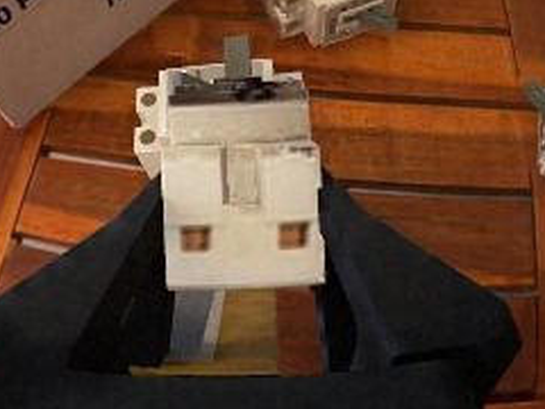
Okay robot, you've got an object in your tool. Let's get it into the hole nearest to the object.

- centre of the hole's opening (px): (158, 304)
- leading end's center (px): (248, 245)
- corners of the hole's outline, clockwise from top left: (58, 341), (132, 276), (224, 276), (199, 349)
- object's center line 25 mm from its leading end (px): (244, 164)
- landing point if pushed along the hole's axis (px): (250, 310)
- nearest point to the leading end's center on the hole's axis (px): (155, 243)
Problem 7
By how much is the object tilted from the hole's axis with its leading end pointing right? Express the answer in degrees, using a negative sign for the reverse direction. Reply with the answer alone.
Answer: 1
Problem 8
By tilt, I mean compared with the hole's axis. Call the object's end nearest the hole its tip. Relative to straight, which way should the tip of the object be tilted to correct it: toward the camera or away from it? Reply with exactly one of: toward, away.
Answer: toward
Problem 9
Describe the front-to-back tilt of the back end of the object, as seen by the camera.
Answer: Leaning toward the camera
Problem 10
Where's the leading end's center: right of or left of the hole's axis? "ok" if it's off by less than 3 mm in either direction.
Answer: right
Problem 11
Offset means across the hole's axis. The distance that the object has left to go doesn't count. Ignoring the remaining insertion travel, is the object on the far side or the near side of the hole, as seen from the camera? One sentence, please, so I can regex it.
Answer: It is on the near side.
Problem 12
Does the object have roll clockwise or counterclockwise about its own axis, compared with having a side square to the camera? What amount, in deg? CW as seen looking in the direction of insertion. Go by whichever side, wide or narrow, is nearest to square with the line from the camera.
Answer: 1° clockwise
